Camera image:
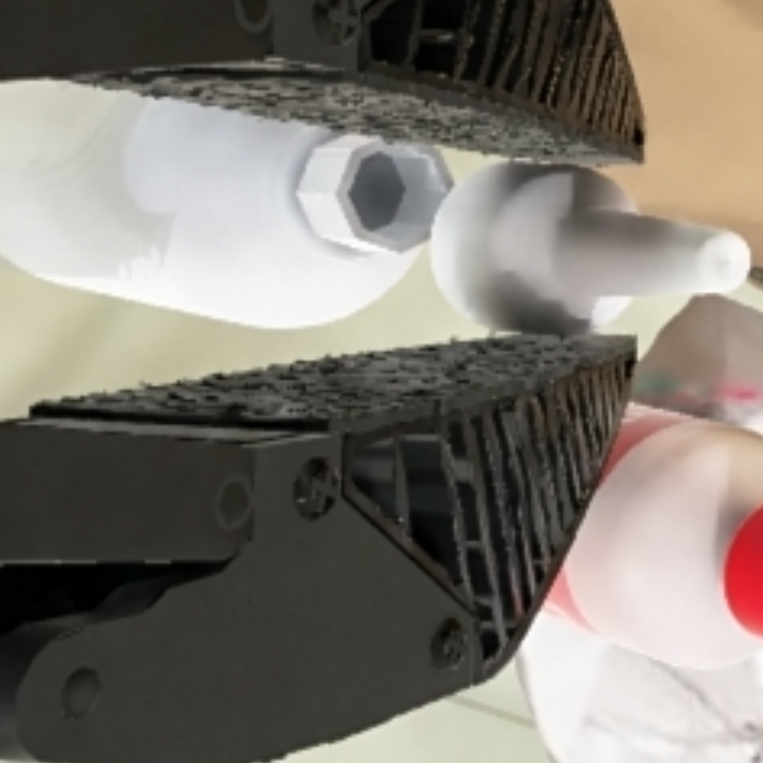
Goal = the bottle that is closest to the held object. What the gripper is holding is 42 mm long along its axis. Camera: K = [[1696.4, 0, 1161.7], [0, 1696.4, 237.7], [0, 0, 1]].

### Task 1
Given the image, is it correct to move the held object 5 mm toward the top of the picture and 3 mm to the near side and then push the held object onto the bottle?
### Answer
Yes. It's already straight, so go ahead.
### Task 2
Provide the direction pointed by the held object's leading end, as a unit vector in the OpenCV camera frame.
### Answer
[-0.76, -0.03, 0.65]
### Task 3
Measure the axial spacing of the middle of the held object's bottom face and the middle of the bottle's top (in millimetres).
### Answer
22 mm
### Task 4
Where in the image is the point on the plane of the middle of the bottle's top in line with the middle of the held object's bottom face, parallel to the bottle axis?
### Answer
(421, 236)
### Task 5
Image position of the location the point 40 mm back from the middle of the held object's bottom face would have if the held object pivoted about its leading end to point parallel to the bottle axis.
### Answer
(707, 268)
